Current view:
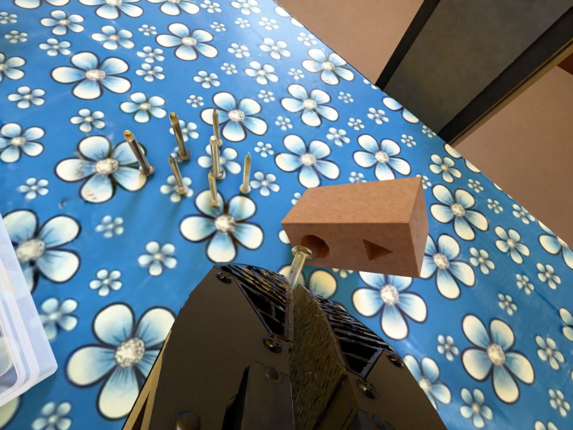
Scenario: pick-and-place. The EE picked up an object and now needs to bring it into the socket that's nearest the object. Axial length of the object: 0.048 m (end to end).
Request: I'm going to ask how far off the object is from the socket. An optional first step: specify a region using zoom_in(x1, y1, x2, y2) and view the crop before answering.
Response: zoom_in(260, 200, 360, 300)
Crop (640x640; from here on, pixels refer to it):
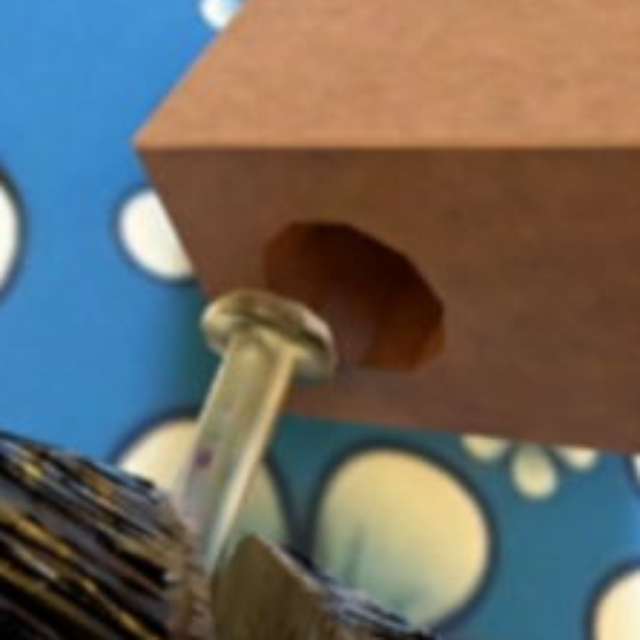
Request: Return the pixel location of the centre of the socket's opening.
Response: [352, 298]
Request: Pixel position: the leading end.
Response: [279, 314]
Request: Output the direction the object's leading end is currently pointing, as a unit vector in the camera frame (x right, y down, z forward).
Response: [0.36, -0.76, 0.53]
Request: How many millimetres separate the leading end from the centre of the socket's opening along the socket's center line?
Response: 1 mm
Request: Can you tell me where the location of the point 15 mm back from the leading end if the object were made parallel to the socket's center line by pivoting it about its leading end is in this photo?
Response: [194, 446]
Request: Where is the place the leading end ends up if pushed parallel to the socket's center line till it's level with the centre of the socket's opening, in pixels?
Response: [283, 307]
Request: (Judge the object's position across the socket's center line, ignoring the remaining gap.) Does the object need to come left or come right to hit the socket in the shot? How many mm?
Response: Right, 4 mm
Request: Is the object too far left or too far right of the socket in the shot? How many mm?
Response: Left, 4 mm
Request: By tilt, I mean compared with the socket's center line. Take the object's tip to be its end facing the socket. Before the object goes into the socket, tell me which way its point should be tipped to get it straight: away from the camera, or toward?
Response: Away
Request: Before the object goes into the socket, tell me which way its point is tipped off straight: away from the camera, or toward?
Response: Toward
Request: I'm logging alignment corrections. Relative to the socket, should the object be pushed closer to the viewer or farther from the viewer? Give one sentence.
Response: It should be pushed closer to the viewer.
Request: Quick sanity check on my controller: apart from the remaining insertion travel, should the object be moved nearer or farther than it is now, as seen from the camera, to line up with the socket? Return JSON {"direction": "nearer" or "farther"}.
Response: {"direction": "nearer"}
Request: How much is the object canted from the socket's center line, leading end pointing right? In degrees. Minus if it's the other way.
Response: -10
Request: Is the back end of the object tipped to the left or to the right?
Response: right
